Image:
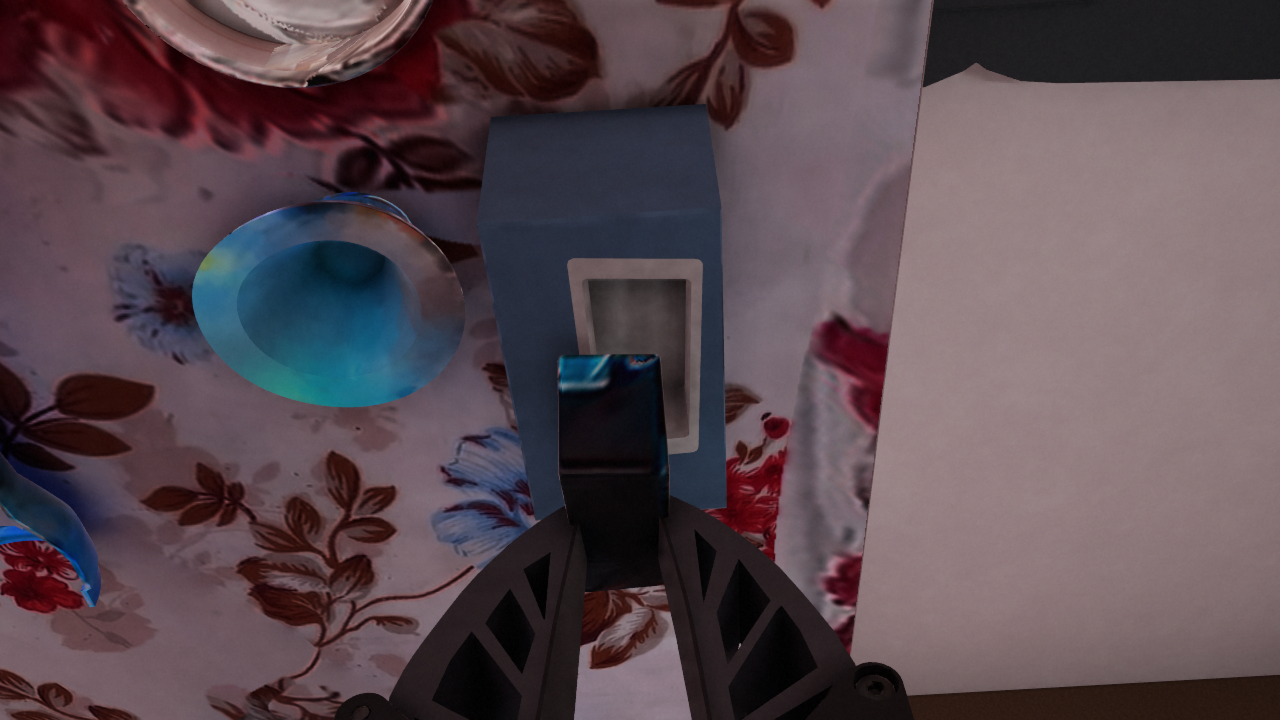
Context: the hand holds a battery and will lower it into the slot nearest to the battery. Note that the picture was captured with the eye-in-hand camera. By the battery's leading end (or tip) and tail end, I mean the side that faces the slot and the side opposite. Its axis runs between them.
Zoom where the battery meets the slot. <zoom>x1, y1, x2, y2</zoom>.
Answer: <zoom>380, 210, 780, 610</zoom>
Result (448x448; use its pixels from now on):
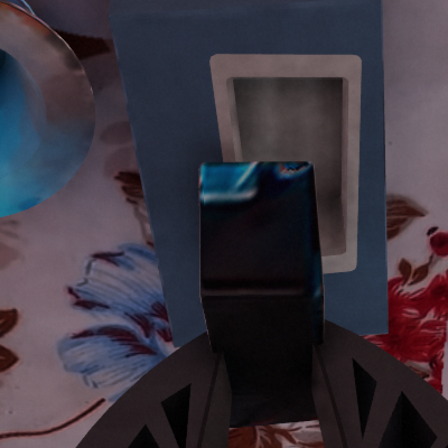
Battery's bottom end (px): [265, 233]
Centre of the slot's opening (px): [295, 172]
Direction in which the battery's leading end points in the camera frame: [-0.05, -0.78, 0.62]
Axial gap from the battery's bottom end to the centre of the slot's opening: 13.2 mm
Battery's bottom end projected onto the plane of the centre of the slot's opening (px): [264, 182]
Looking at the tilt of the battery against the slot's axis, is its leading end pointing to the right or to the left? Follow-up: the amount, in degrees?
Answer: Left, 1°
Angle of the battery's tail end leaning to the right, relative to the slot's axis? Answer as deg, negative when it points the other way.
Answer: +1
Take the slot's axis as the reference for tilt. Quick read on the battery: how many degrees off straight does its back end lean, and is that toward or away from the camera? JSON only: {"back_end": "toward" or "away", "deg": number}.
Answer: {"back_end": "away", "deg": 9}
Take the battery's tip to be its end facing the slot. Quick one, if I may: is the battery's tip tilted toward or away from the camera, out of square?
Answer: Toward
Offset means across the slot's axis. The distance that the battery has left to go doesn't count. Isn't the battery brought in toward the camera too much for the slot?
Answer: No
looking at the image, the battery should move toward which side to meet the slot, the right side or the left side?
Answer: the right side
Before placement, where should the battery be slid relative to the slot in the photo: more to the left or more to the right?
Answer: It should be slid more to the right.
